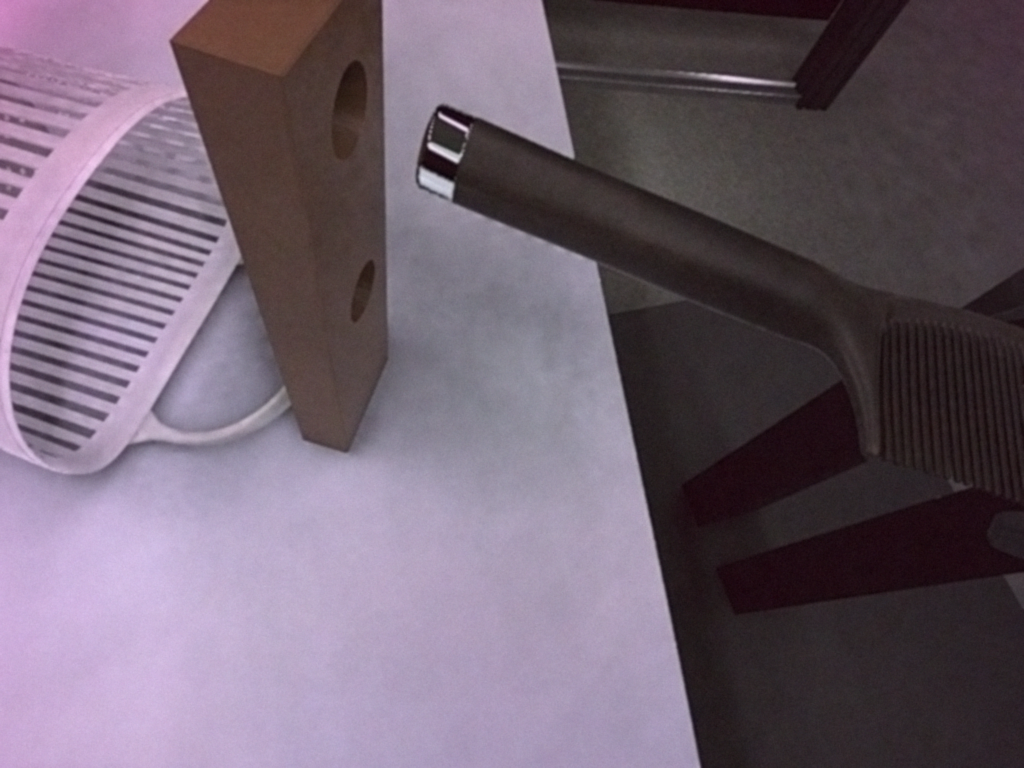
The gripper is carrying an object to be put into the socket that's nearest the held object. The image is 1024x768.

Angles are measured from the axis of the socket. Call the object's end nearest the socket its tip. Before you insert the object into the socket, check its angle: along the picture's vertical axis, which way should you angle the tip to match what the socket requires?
Down

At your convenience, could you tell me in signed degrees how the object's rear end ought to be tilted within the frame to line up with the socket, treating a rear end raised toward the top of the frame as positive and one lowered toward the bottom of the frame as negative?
+3°

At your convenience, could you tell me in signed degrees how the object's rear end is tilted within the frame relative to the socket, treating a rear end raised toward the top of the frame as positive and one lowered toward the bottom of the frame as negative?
-3°

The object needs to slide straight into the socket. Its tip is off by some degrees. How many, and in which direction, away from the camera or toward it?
3 degrees, toward the camera.

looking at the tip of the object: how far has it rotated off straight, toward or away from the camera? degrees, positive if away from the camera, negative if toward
-3°

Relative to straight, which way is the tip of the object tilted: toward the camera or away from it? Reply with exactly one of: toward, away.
toward

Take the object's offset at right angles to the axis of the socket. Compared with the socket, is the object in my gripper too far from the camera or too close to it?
It's too far from the camera.

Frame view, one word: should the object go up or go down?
up
